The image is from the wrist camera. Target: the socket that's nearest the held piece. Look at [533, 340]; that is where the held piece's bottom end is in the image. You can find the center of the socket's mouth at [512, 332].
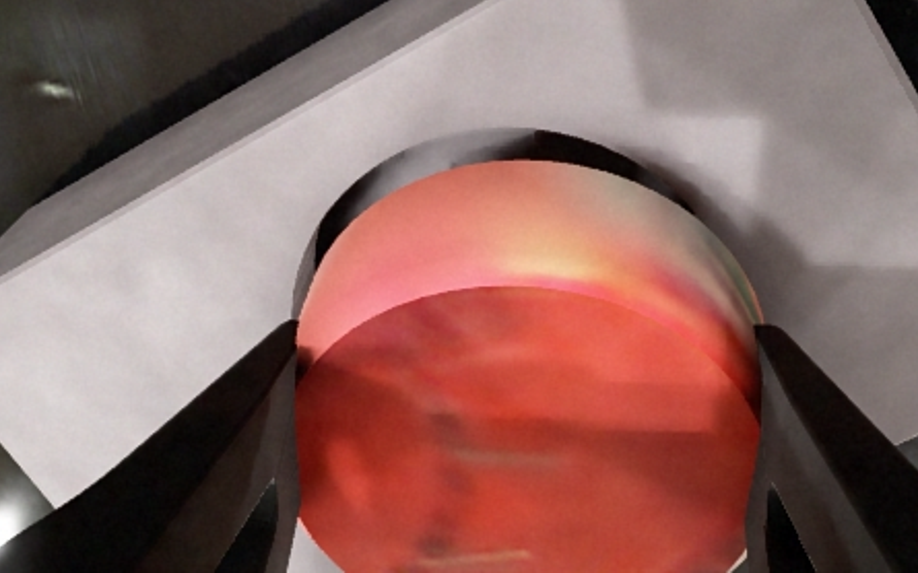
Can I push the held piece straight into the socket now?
No. Swing the held piece's rear end 8° nearer to the camera, pivoting on its leading end. Shift the held piece 0.3 cm to the left and 0.4 cm further from the camera. Then slide it straight in.
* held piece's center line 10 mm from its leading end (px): [527, 411]
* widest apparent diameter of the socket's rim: 446 px
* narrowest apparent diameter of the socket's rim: 387 px
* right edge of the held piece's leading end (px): [756, 362]
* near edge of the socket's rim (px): [529, 128]
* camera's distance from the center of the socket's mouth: 13.4 cm
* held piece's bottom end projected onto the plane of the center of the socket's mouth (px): [536, 307]
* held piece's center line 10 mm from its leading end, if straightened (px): [529, 401]
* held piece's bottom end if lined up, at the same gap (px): [509, 366]
